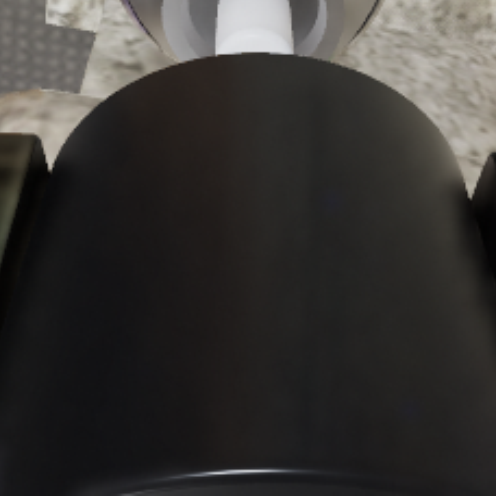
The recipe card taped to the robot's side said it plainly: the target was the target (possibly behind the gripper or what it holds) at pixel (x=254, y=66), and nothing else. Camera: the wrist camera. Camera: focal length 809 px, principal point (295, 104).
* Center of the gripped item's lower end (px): (258, 225)
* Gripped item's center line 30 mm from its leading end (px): (259, 452)
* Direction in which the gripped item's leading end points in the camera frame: [-0.04, -0.59, 0.81]
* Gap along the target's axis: 0.0293 m
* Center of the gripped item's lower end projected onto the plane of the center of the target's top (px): (256, 87)
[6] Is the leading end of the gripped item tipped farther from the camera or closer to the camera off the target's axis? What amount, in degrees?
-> Farther, 0.7 deg
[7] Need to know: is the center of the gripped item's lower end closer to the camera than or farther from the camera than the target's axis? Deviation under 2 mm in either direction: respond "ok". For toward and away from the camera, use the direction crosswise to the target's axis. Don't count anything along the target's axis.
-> Farther
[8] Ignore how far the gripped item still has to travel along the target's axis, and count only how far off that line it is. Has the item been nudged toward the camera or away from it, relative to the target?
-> Away from it
